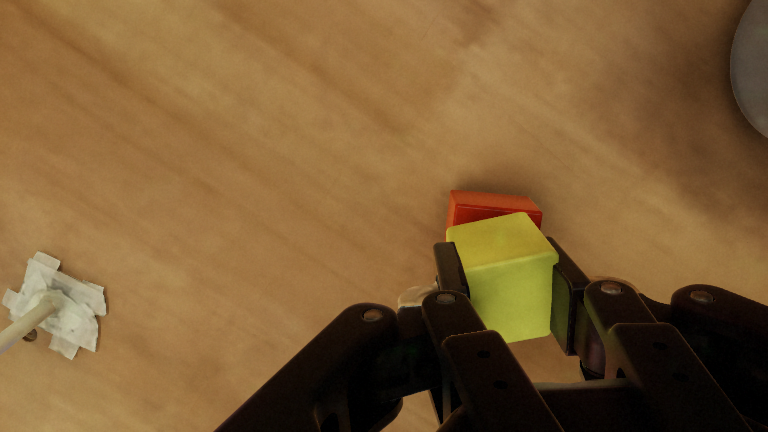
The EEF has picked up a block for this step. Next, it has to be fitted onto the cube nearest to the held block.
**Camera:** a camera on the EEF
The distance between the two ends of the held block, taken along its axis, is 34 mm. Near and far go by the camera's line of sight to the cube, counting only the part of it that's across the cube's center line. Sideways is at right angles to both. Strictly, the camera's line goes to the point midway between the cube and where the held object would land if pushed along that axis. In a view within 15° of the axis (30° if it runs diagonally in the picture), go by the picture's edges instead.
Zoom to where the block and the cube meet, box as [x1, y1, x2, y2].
[380, 80, 620, 320]
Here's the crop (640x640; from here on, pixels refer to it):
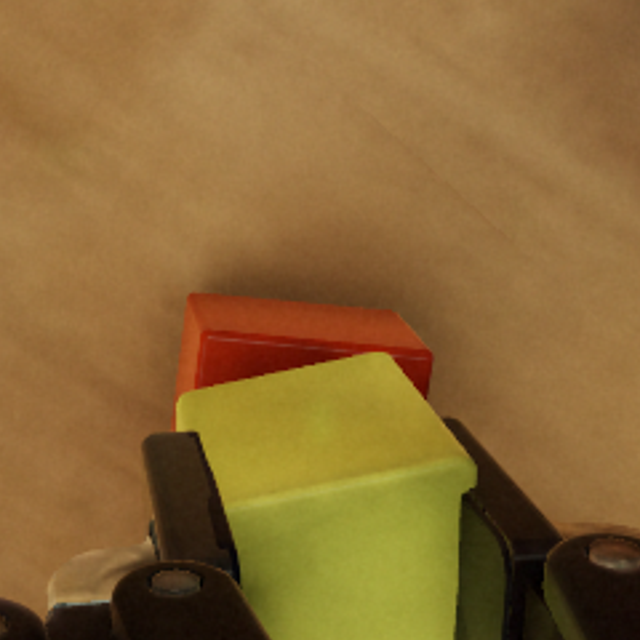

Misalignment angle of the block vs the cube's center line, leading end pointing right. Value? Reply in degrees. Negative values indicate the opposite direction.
0

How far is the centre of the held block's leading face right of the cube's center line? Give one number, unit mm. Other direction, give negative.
-4

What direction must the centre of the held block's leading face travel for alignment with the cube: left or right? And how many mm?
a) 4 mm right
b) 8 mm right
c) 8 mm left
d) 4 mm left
a

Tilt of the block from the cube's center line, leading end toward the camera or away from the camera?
Toward

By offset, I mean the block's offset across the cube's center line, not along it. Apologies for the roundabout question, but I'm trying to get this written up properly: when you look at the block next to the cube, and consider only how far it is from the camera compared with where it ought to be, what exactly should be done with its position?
Move it farther from the camera

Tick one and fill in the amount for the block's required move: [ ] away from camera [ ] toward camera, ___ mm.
Away from camera, 3 mm
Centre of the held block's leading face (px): (280, 466)
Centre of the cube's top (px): (302, 452)
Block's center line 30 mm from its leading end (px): (332, 579)
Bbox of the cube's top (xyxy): [174, 330, 437, 569]
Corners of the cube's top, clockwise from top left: (199, 330), (437, 351), (402, 569), (174, 547)
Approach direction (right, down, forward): [0.06, -0.24, 0.97]
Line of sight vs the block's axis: 28°
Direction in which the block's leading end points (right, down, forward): [0.00, -0.35, 0.94]
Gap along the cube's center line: 10 mm
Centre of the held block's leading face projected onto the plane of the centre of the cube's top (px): (271, 445)
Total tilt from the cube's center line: 8°
